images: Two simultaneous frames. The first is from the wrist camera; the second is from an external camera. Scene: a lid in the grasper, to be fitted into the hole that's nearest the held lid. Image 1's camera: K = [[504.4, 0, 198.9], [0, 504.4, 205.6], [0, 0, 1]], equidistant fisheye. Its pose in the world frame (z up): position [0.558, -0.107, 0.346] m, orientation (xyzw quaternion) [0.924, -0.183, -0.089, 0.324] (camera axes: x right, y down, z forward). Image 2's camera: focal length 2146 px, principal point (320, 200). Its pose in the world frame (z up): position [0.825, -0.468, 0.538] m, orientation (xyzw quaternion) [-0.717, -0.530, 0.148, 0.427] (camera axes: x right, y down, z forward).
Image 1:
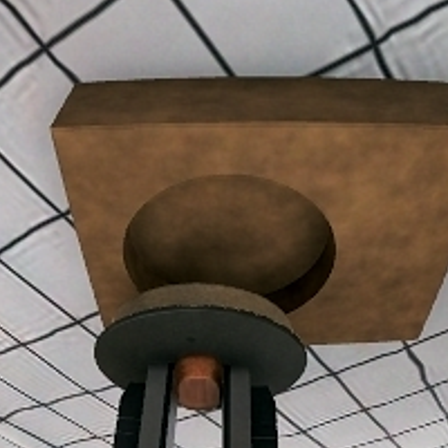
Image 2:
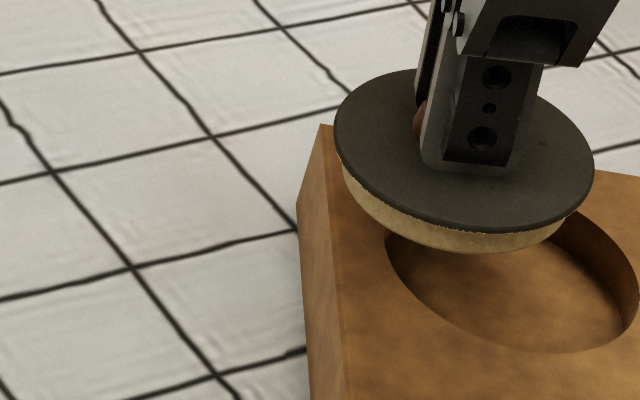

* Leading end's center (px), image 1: (201, 335)
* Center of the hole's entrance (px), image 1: (229, 261)
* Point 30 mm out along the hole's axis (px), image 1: (228, 347)
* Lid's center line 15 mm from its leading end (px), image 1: (199, 380)
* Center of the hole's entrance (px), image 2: (512, 261)
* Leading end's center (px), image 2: (455, 182)
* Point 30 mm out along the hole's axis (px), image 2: (551, 160)
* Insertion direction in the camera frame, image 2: [-0.24, 0.77, 0.59]
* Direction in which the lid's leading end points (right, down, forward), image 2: [-0.15, 0.78, 0.61]
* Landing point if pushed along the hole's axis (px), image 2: (439, 228)
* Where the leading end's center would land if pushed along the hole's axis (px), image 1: (203, 299)

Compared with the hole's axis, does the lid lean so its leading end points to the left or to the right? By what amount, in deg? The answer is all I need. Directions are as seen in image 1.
0 degrees

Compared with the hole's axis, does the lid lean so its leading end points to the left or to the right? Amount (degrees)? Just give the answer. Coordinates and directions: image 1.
0 degrees

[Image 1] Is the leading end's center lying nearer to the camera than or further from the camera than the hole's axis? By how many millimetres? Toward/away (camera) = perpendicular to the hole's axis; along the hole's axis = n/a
17 mm further

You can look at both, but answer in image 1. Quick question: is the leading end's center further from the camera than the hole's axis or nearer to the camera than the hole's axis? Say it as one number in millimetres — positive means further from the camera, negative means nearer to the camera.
17

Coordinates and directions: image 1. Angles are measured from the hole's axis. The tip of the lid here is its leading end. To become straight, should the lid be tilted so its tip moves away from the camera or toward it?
It should be tilted so its tip moves away from the camera.
